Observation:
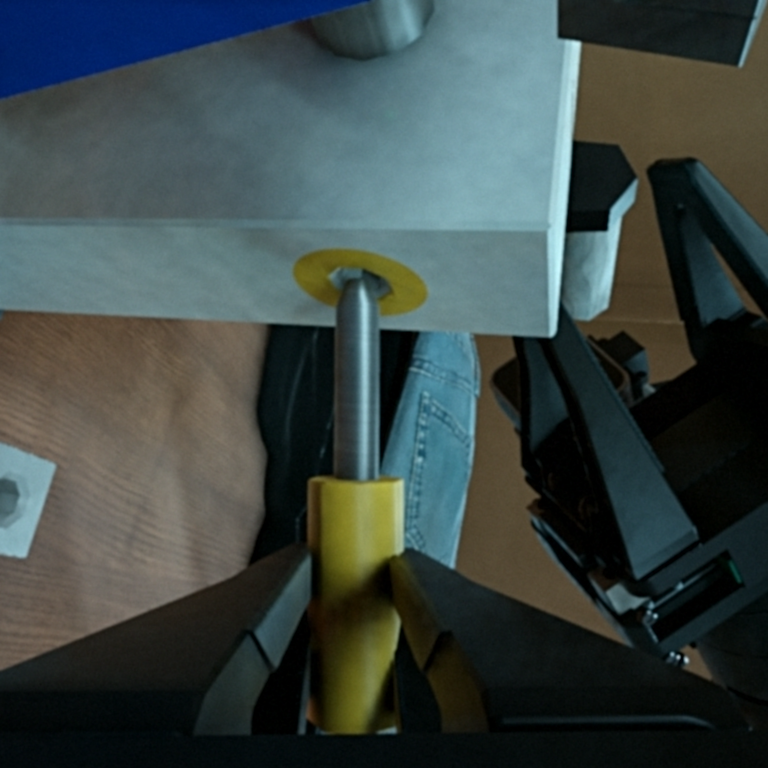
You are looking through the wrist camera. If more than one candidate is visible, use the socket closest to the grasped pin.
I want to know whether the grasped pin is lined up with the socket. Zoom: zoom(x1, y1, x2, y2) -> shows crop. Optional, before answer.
zoom(240, 200, 500, 460)
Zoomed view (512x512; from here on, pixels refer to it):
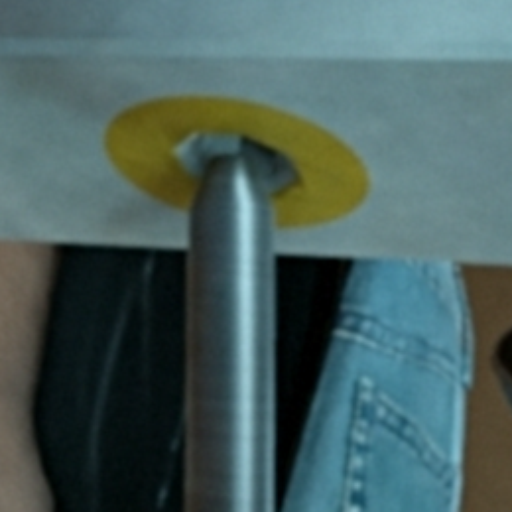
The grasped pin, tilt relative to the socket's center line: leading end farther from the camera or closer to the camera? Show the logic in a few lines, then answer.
If it were straight, the grasped pin would be seen about 63° from end-on
It's seen about 79° from end-on
Its back end leans 79 - 63 = 16° farther from the camera, so its leading end points closer to the camera
Final answer: Closer
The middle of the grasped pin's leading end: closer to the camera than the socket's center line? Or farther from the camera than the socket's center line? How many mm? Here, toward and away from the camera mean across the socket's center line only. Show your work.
Leading end at [231, 156], socket at [236, 166]
Gap along the axis ≈ 1.3 mm
Pushed straight in, it lands at [234, 143]
Its miss has a component of 21.9 px closer to the camera
Scale that way ≈ 4.8 px/mm
Offset = 21.9 / 4.8 = 4.6 mm
Final answer: 4.6 mm closer
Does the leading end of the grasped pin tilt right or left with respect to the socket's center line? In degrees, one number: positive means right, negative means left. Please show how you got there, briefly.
Leading end at [231, 156]
30 mm back along its center line: [229, 480]
If it were straight, that would be at [172, 466]
The difference has a component of 60.5 px right
At about 11.27 px/mm, that's 60.5 / 11.27 = 5.4 mm
Its back end leans asin(5.4 / 30) = 10° that way, so its leading end points left
Final answer: -10
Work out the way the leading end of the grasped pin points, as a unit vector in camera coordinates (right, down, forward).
[0.00, -1.00, 0.05]
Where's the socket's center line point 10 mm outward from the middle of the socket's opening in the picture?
[218, 261]
